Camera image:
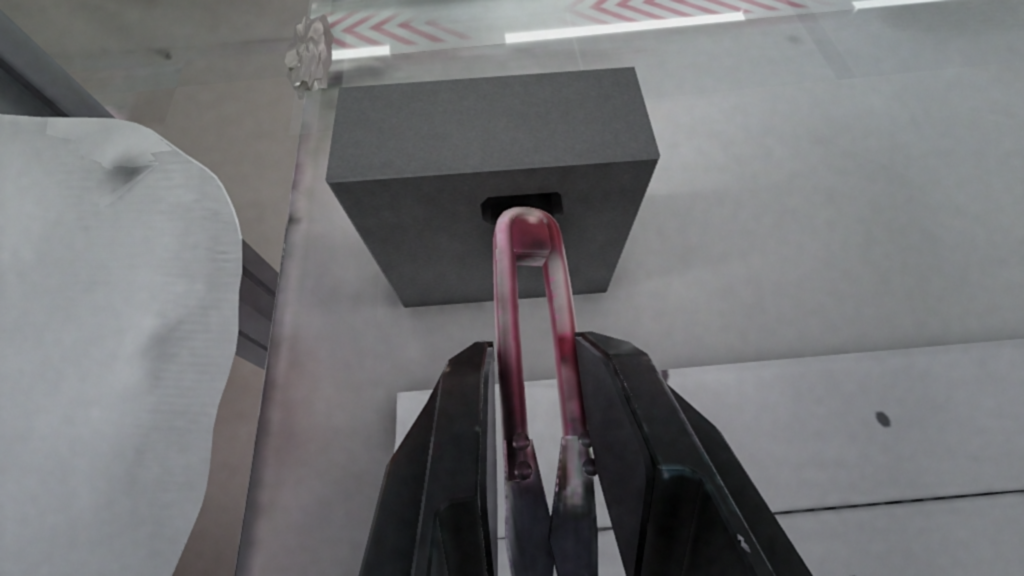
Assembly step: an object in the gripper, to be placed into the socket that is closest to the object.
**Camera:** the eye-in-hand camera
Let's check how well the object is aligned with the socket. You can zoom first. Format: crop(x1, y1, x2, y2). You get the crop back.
crop(350, 150, 660, 460)
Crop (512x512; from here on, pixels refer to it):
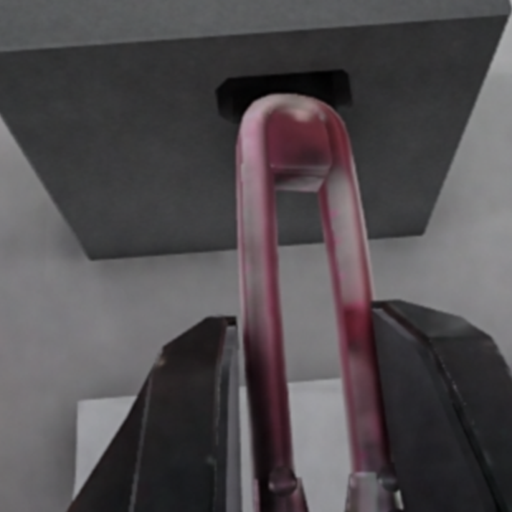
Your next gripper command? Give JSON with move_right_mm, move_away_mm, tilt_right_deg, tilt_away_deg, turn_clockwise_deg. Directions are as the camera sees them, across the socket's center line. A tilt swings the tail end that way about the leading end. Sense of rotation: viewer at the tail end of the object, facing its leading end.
{"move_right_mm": -0.7, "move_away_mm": 0.2, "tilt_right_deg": 1, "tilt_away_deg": 1, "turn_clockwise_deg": -13}
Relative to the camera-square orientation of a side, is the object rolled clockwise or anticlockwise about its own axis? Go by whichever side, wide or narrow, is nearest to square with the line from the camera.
Clockwise
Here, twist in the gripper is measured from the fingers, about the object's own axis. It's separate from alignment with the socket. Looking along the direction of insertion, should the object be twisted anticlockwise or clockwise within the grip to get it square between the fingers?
anticlockwise
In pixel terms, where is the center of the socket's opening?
[285, 97]
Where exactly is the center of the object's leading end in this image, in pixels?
[289, 102]
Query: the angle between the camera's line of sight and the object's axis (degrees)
53.1°
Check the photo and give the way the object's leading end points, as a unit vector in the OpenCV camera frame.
[-0.06, -0.89, 0.46]
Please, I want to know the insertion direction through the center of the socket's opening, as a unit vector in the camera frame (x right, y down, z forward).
[-0.07, -0.89, 0.44]
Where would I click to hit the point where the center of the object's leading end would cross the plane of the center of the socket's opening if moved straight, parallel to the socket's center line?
[289, 96]
